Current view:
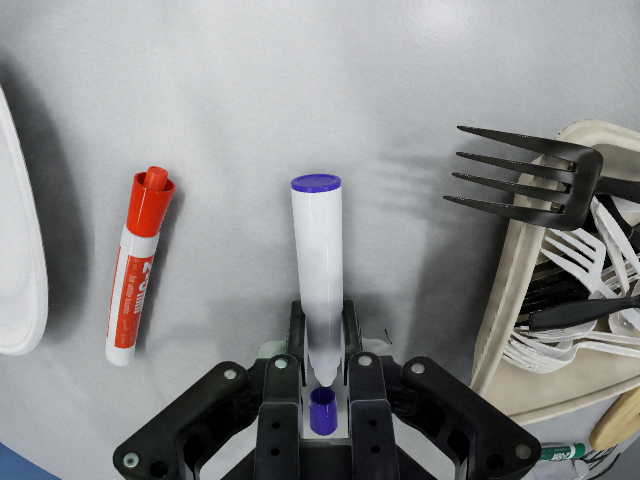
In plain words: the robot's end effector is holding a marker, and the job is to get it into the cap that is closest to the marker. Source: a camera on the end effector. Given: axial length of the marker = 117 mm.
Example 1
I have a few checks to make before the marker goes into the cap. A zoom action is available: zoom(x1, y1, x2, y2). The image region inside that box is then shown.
zoom(270, 340, 370, 440)
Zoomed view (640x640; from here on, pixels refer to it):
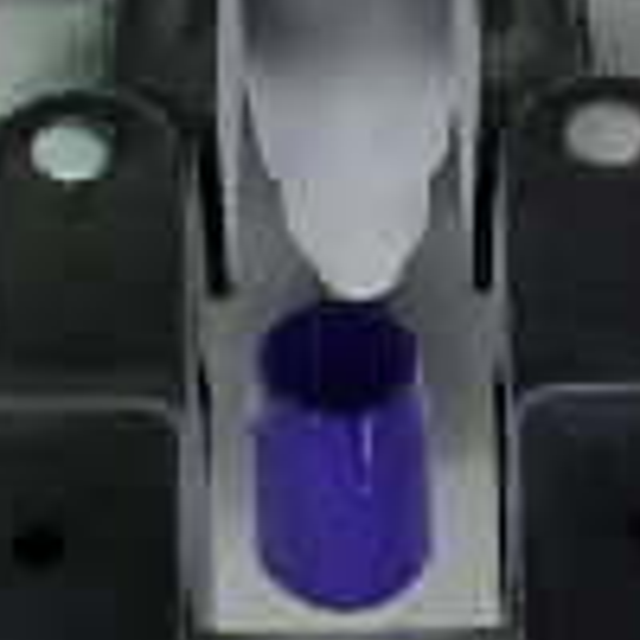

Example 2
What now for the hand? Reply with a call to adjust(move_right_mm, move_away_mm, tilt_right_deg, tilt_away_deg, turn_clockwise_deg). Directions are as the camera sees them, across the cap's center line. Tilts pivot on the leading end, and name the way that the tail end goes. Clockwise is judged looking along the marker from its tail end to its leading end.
adjust(-2.8, 0.1, 1, 1, 0)
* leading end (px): (367, 311)
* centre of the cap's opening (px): (337, 358)
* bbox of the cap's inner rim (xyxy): [268, 306, 406, 411]
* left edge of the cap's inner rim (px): (267, 360)
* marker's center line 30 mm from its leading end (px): (355, 76)
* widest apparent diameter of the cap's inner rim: 140 px
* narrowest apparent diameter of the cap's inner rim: 105 px
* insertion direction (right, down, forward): [0.03, 0.91, 0.42]
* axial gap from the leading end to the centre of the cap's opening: 6.9 mm
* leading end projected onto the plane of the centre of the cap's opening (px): (368, 358)
